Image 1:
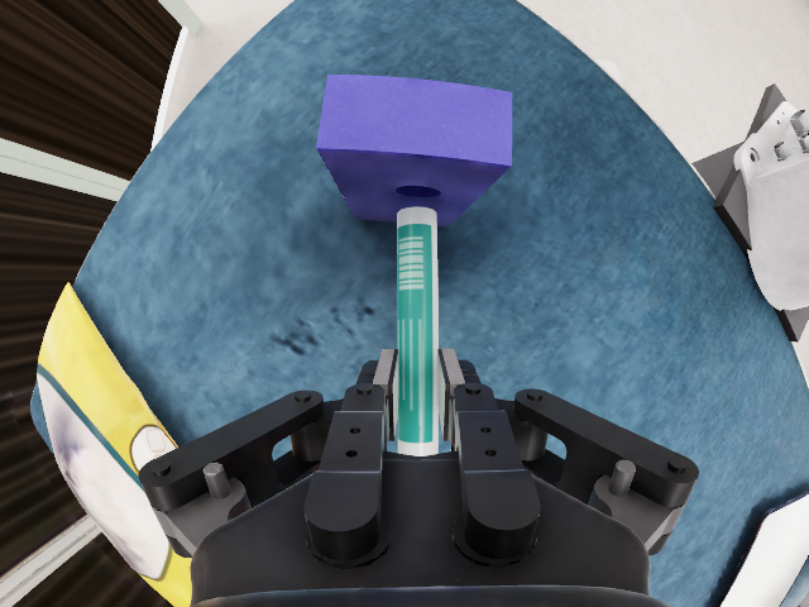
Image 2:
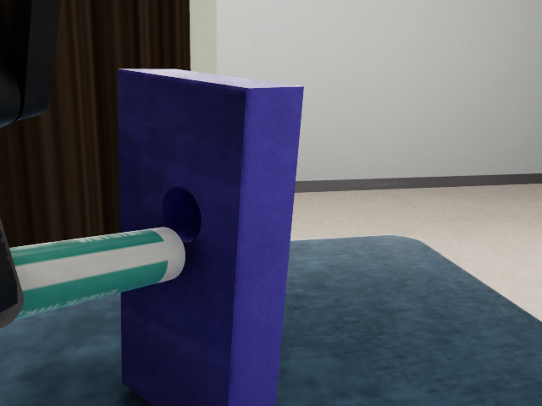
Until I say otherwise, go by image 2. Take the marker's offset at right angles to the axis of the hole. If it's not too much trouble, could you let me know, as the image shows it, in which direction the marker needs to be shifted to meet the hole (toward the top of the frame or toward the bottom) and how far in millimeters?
Toward the top of the frame, 10.6 mm

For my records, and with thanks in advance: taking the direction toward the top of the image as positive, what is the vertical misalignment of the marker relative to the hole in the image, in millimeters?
-10.6 mm

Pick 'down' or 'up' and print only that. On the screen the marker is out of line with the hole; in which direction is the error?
down

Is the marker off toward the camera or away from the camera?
away from the camera

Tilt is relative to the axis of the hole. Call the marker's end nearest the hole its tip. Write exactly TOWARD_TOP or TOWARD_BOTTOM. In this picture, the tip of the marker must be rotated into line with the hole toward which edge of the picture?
TOWARD_TOP

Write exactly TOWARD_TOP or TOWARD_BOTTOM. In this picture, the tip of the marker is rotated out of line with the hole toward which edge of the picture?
TOWARD_BOTTOM

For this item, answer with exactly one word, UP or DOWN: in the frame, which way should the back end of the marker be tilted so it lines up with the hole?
DOWN

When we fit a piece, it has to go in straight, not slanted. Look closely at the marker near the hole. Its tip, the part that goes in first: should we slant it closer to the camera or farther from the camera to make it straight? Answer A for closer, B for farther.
A

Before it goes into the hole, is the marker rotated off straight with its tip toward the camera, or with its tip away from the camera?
It's rotated with its tip away from the camera.
